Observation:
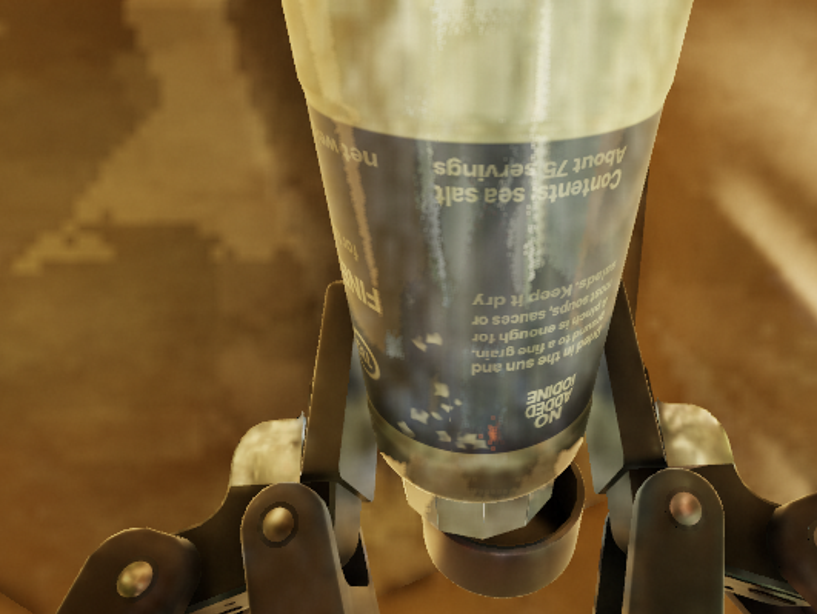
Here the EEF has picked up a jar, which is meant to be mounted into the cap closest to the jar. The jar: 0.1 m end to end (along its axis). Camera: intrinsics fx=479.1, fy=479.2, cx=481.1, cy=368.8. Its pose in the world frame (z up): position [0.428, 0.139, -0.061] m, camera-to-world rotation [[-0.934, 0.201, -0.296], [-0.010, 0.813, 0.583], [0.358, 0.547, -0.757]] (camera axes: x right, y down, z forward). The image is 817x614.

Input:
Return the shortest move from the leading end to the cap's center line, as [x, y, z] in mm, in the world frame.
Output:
[-7.4, 0.0, -1.2]
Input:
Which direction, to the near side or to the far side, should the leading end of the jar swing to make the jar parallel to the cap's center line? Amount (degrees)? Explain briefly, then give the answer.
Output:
If it were straight, the jar would be seen about 43° from end-on
It's seen about 35° from end-on
Its rear end leans 43 - 35 = 8° to the near side, so its leading end points to the far side
=> 8 degrees to the near side
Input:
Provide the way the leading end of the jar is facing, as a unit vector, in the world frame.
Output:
[-0.05, 0.99, -0.13]
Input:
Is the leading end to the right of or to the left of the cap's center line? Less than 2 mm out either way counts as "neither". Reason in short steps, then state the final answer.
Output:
Leading end at (477, 466), cap at (502, 480)
Gap along the axis ≈ 9.6 mm
Pushed straight in, it lands at (477, 491)
Its miss has a component of 24.2 px left
Scale that way ≈ 3.82 px/mm
Offset = 24.2 / 3.82 = 6.3 mm
=> left
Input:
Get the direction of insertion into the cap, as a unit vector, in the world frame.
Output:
[0.00, 1.00, 0.00]
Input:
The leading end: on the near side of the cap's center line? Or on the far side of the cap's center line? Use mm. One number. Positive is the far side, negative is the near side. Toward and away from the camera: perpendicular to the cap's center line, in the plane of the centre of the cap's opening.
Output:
-4.0
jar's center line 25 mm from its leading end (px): (478, 396)
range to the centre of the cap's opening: 13.1 cm
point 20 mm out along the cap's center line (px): (505, 424)
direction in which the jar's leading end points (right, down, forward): [-0.01, 0.73, 0.69]
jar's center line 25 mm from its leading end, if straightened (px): (478, 385)
